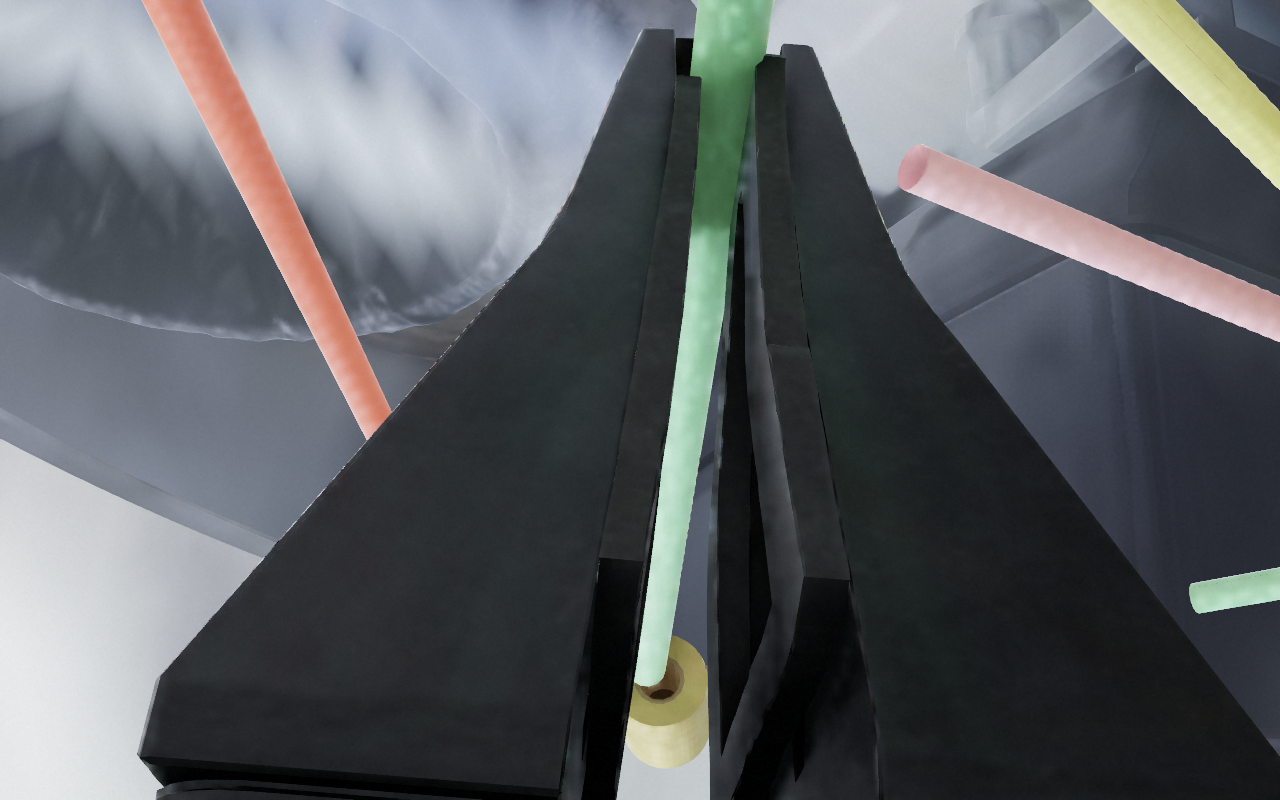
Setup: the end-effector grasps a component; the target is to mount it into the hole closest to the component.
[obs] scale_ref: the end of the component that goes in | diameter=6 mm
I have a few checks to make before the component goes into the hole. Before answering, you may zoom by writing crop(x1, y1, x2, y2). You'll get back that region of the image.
crop(560, 580, 700, 720)
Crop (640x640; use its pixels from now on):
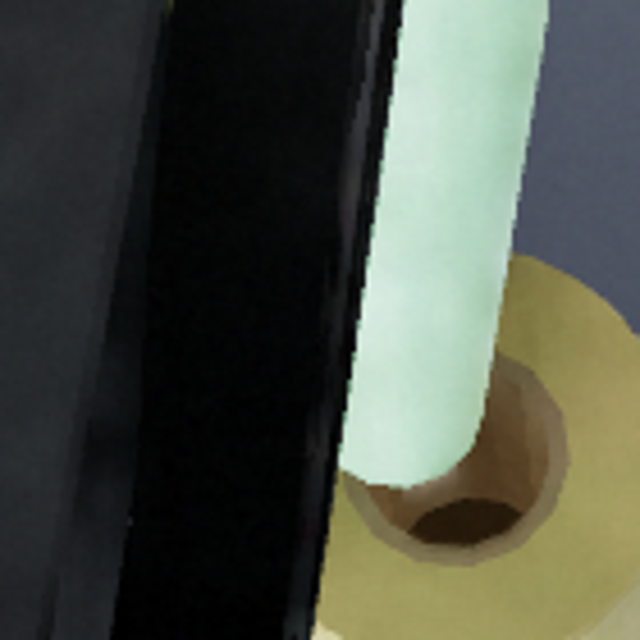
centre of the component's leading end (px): (395, 404)
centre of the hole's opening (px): (454, 453)
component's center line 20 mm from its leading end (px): (427, 166)
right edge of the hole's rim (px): (549, 437)
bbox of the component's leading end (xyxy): [308, 324, 482, 485]
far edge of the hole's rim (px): (439, 362)
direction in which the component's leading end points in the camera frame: [-0.05, 0.53, 0.85]
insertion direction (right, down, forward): [0.06, 0.45, 0.89]
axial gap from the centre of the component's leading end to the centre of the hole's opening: 4.8 mm
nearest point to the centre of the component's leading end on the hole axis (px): (448, 413)
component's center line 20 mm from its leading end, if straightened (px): (362, 218)
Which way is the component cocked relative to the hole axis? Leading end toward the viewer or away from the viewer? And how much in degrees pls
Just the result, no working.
toward, 4.1 deg
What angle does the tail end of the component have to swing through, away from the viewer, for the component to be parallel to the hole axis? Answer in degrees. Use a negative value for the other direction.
-4.1
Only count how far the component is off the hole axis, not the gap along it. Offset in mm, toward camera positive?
-0.6 mm
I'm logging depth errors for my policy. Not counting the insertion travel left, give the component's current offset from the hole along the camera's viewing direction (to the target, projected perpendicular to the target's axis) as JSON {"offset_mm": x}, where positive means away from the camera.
{"offset_mm": 0.6}
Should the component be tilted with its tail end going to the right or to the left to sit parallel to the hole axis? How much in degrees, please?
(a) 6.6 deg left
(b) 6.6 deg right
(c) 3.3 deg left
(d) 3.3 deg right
a
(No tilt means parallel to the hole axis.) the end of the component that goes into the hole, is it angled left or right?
left
